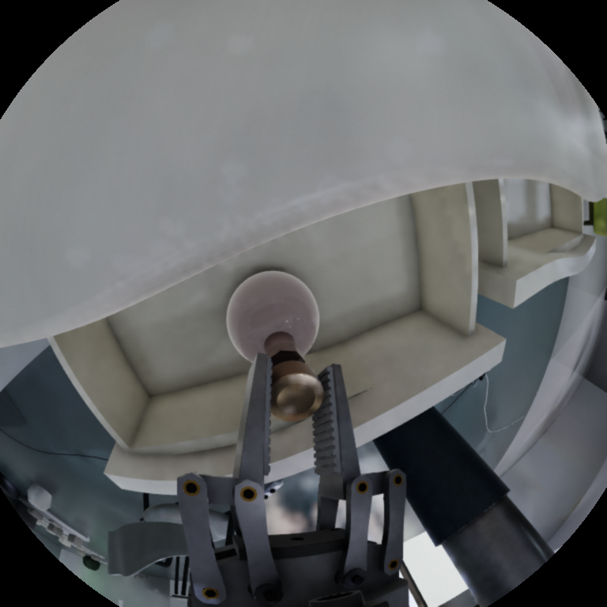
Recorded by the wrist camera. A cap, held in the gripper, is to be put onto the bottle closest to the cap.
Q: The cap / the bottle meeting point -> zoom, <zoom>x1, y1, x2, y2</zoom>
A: <zoom>230, 350, 330, 450</zoom>
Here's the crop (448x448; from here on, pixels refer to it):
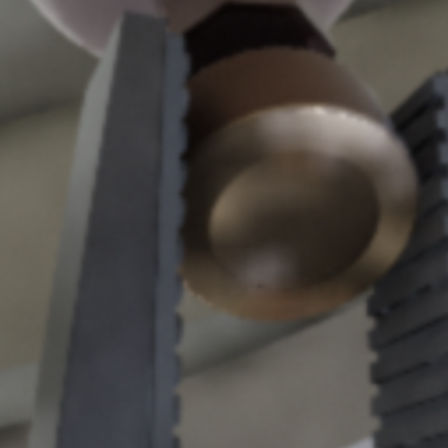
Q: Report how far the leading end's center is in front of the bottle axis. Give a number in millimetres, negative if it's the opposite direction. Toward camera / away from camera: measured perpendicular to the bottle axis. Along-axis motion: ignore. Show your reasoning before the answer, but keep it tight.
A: Leading end at (267, 153), bottle at (249, 75)
Gap along the axis ≈ 17.7 mm
Pushed straight on, it lands at (245, 73)
Its miss has a component of 3.4 px toward the viewer
Scale that way ≈ 6.2 px/mm
Offset = 3.4 / 6.2 = 0.5 mm
=> 0.5
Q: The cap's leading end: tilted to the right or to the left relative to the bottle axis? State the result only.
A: Left
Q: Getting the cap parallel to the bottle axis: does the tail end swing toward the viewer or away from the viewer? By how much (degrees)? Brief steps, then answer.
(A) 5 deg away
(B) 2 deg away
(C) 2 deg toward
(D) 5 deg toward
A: Leading end at (267, 153)
10 mm back along its center line: (285, 200)
If it were straight, that would be at (283, 207)
The difference has a component of 5.5 px toward the viewer
At about 6.64 px/mm, that's 5.5 / 6.64 = 0.8 mm
Its tail end leans asin(0.8 / 10) = 5° that way, so its leading end points away from the viewer
=> A
